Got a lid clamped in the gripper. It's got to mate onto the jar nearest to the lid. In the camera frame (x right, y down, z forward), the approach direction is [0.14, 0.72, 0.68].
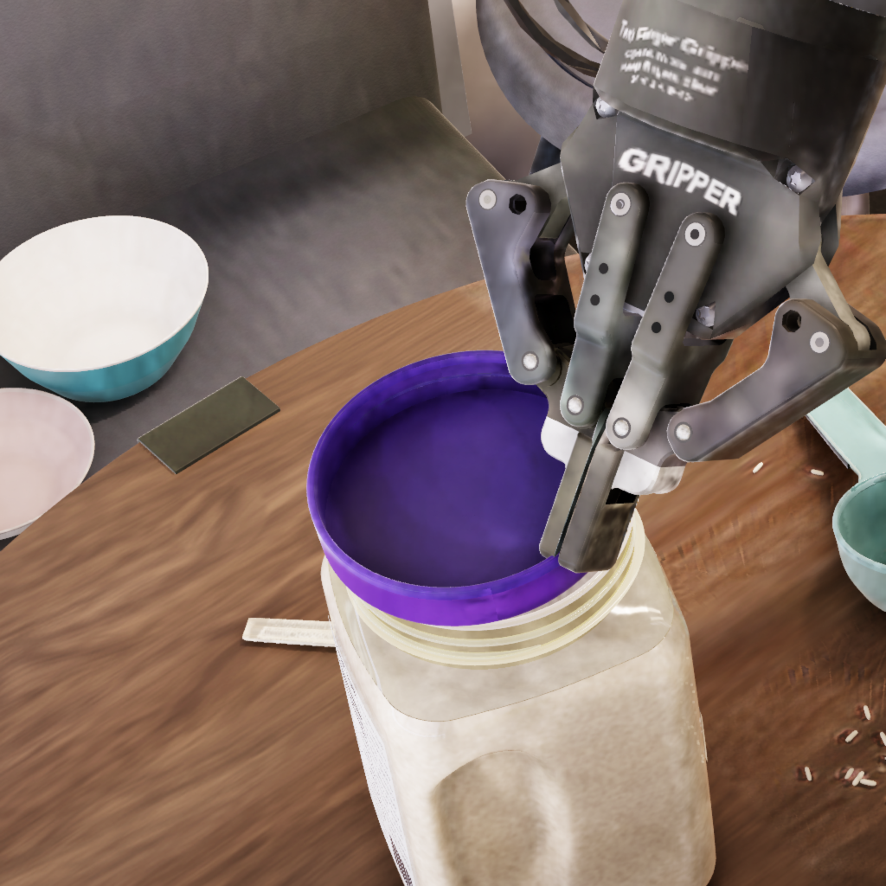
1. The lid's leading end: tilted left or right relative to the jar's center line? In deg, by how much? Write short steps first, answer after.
Leading end at (471, 504)
10 mm back along its center line: (466, 482)
If it were straight, that would be at (467, 480)
The difference has a component of 1.2 px left
At about 3.43 px/mm, that's 1.2 / 3.43 = 0.3 mm
Its upper end leans asin(0.3 / 10) = 2° that way, so its leading end points right
=> right, 2°
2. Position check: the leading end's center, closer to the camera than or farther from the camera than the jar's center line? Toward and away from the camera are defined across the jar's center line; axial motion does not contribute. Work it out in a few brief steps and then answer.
Leading end at (471, 504), jar at (486, 517)
Gap along the axis ≈ 13.8 mm
Pushed straight on, it lands at (477, 537)
Its miss has a component of 18.3 px closer to the camera
Scale that way ≈ 2.35 px/mm
Offset = 18.3 / 2.35 = 7.8 mm
=> closer
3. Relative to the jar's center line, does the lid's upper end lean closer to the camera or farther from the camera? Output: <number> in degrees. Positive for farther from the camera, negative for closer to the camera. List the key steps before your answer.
Leading end at (471, 504)
10 mm back along its center line: (466, 482)
If it were straight, that would be at (467, 480)
The difference has a component of 1.5 px closer to the camera
At about 2.36 px/mm, that's 1.5 / 2.36 = 0.6 mm
Its upper end leans asin(0.6 / 10) = 3° that way, so its leading end points farther from the camera
=> -3
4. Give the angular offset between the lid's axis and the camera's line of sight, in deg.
42°
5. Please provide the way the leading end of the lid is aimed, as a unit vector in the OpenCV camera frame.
[0.16, 0.67, 0.72]
